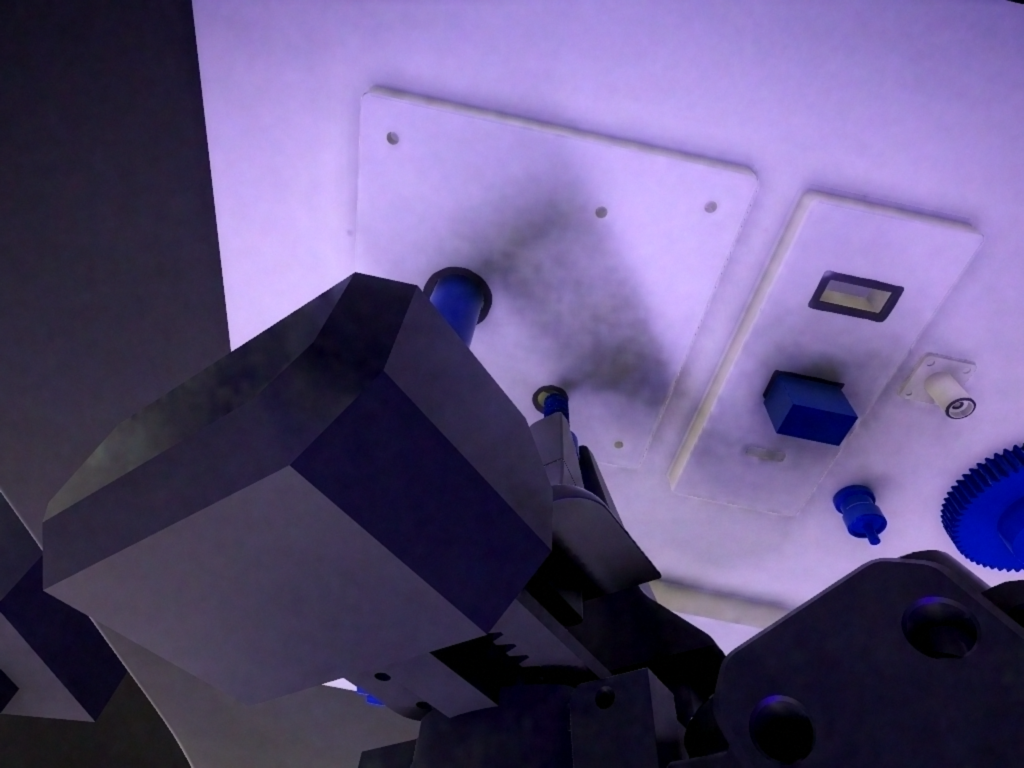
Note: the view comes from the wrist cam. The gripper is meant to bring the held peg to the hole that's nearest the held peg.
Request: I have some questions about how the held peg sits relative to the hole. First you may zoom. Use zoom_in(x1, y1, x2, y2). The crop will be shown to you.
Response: zoom_in(510, 340, 610, 440)
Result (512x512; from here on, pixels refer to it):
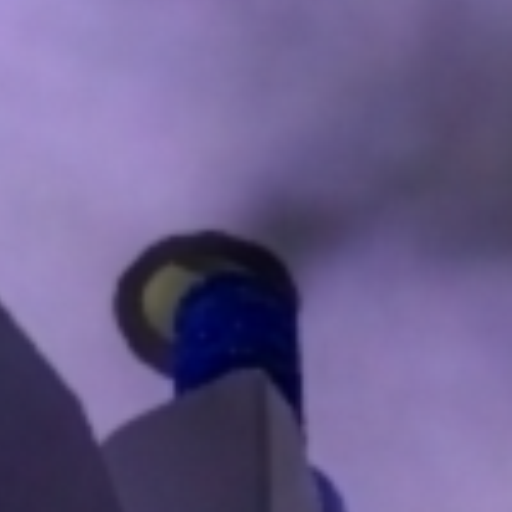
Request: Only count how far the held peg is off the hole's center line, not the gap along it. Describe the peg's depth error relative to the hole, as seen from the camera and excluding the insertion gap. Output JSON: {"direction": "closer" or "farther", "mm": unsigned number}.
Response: {"direction": "closer", "mm": 3.5}
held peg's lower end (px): [235, 317]
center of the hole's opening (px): [205, 308]
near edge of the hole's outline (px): [208, 256]
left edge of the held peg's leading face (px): [173, 315]
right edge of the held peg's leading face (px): [298, 319]
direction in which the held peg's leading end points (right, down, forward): [0.04, -0.59, 0.80]
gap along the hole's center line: 5.4 mm
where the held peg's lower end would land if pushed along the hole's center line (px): [238, 269]
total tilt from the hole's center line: 3°
